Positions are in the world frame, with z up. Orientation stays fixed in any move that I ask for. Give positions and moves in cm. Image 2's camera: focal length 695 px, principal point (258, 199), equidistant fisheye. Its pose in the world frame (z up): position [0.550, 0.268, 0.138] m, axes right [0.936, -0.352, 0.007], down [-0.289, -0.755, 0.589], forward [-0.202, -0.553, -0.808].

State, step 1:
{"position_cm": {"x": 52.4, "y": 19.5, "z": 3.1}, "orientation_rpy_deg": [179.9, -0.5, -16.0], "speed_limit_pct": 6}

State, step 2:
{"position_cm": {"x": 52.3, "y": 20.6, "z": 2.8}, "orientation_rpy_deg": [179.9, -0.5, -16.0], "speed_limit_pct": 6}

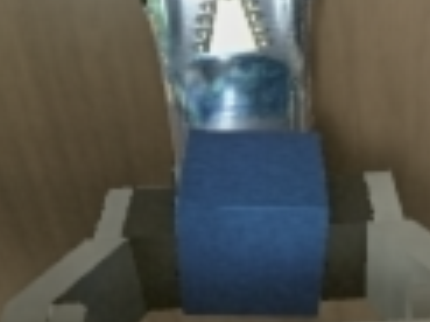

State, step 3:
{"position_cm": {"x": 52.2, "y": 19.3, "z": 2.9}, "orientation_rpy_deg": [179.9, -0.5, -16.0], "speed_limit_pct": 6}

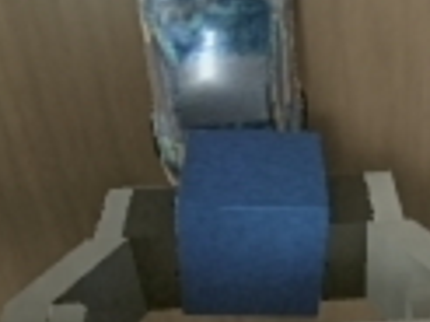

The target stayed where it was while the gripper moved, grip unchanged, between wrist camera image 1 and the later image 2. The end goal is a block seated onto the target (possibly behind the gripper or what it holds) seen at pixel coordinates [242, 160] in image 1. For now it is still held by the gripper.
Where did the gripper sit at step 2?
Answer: {"x": 52.3, "y": 20.6, "z": 2.8}
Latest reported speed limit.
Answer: 6%
